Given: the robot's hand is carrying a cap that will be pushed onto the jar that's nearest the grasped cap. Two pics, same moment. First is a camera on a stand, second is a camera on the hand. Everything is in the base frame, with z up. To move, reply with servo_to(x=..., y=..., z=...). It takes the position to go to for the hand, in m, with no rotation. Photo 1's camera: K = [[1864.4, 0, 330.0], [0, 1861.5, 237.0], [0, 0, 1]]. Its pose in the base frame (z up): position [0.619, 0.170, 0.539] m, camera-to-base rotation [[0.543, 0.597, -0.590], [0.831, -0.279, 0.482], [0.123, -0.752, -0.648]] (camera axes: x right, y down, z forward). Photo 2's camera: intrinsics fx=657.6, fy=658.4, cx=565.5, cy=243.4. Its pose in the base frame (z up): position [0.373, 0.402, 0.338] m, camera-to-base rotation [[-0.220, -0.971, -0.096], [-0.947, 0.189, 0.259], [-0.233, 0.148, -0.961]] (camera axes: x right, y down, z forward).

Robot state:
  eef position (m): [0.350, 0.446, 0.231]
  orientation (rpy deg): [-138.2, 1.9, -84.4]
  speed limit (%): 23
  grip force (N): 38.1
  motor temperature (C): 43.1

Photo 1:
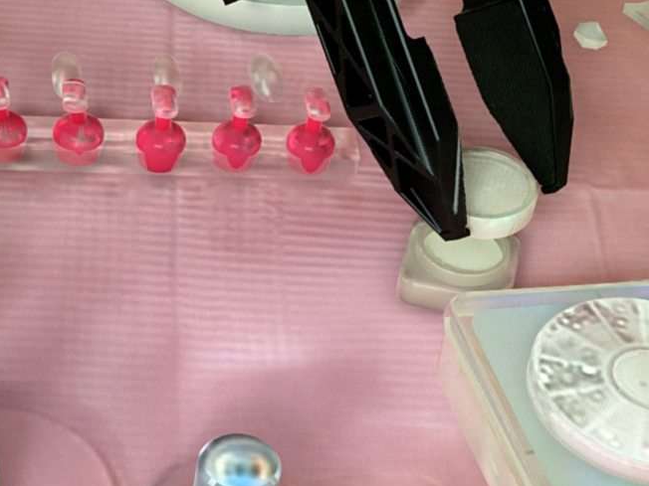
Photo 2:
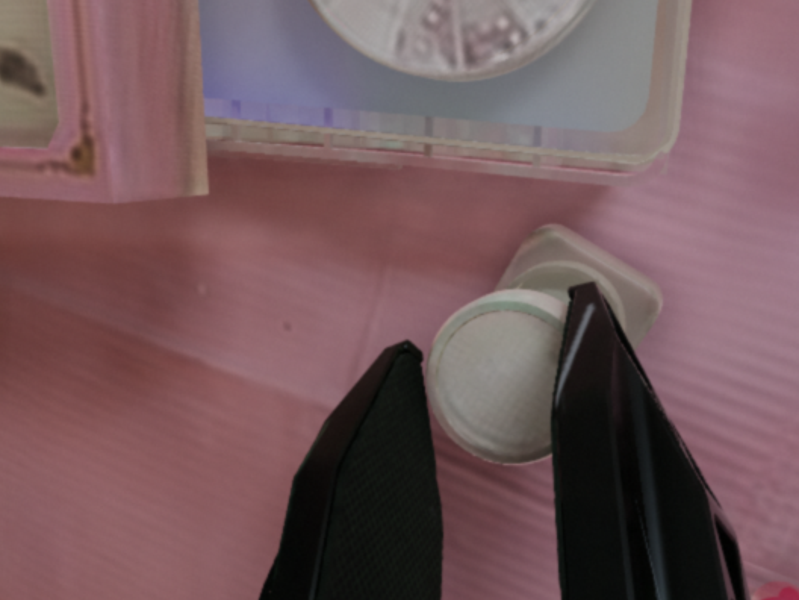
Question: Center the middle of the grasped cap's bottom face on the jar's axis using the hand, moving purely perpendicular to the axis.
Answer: servo_to(x=0.354, y=0.440, z=0.231)

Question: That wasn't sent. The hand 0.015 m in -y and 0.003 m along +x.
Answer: servo_to(x=0.353, y=0.431, z=0.231)
